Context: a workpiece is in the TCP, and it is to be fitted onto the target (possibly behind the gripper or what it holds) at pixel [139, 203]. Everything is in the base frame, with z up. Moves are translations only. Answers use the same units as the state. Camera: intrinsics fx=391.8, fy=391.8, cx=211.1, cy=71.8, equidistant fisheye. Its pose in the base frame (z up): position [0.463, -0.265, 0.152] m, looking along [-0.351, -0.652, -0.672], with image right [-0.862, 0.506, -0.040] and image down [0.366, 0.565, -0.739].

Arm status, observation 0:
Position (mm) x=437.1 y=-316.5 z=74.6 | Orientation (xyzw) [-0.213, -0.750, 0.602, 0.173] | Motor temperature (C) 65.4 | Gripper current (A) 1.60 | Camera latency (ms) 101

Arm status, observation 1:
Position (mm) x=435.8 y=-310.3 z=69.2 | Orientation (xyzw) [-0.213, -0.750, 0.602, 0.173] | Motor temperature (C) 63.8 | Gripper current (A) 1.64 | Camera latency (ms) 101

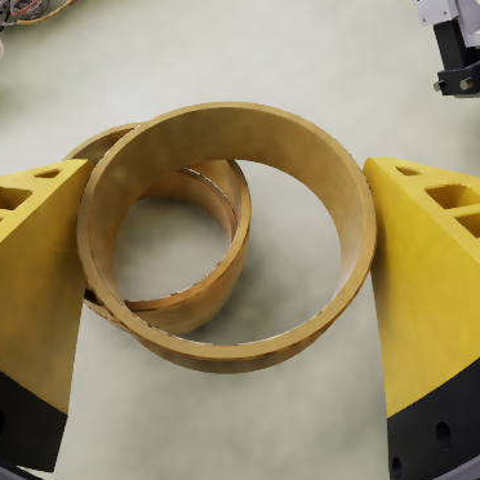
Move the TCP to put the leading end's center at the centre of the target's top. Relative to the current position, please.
x=14.3 y=-28.2 z=-4.5
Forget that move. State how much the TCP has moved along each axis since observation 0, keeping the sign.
x=-1.3 y=6.2 z=-5.4
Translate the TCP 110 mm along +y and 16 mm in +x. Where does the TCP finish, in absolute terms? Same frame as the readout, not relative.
x=451.8 y=-200.3 z=69.2
